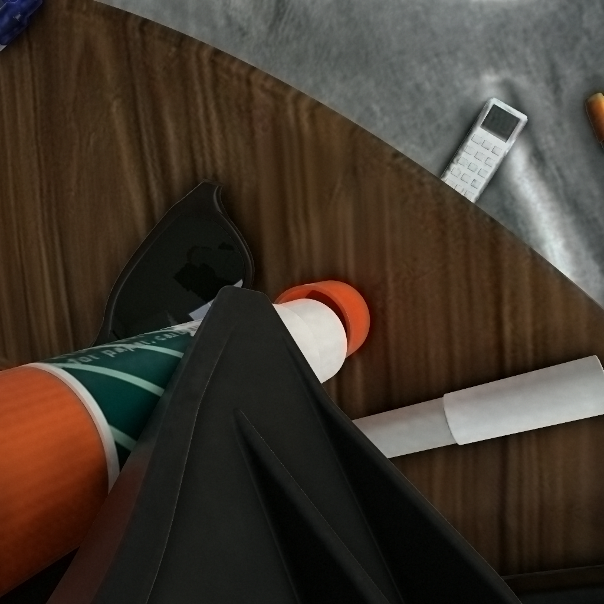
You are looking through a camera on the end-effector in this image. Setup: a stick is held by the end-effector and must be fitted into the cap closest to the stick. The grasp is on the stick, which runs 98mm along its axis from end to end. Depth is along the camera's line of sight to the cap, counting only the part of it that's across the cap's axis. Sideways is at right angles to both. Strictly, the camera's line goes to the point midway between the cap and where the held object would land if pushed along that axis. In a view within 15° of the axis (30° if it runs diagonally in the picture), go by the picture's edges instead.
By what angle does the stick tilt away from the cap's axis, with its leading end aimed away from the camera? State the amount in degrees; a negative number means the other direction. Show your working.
Leading end at (307, 341)
50 mm back along its center line: (187, 393)
If it were straight, that would be at (214, 387)
The difference has a component of 28.0 px further from the camera
At about 4.44 px/mm, that's 28.0 / 4.44 = 6.3 mm
Its rear end leans asin(6.3 / 50) = 7° that way, so its leading end points nearer to the camera
So: -7
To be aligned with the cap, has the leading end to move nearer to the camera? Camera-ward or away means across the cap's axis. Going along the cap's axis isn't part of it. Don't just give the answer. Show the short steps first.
Leading end at (307, 341), cap at (307, 330)
Gap along the axis ≈ 10.7 mm
Pushed straight in, it lands at (320, 334)
Its miss has a component of 9.5 px nearer to the camera
Scale that way ≈ 3.16 px/mm
Offset = 9.5 / 3.16 = 3.0 mm
So: no
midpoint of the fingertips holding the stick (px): (196, 329)
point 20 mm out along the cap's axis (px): (280, 341)
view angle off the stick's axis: 30 deg
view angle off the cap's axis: 22 deg
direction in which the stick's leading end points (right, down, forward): [0.47, -0.14, 0.87]
